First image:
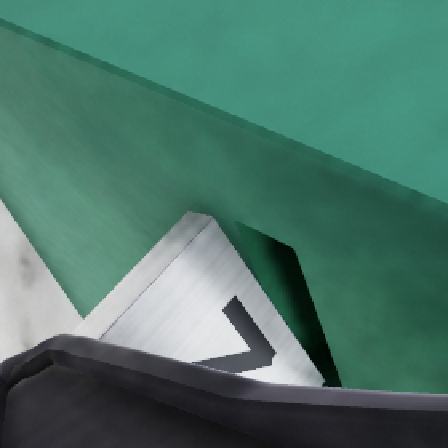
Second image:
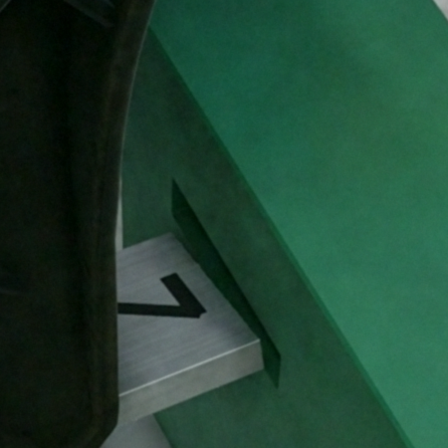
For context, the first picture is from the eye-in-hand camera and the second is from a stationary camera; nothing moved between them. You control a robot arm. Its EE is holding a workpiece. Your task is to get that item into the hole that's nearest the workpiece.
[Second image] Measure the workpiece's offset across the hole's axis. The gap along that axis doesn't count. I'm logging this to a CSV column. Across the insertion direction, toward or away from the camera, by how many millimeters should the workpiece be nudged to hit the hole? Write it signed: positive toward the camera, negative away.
5
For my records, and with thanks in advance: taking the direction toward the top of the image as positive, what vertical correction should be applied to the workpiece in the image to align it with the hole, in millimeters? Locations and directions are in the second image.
+2 mm
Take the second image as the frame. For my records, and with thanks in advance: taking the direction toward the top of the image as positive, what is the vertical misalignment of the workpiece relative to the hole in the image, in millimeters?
-2 mm
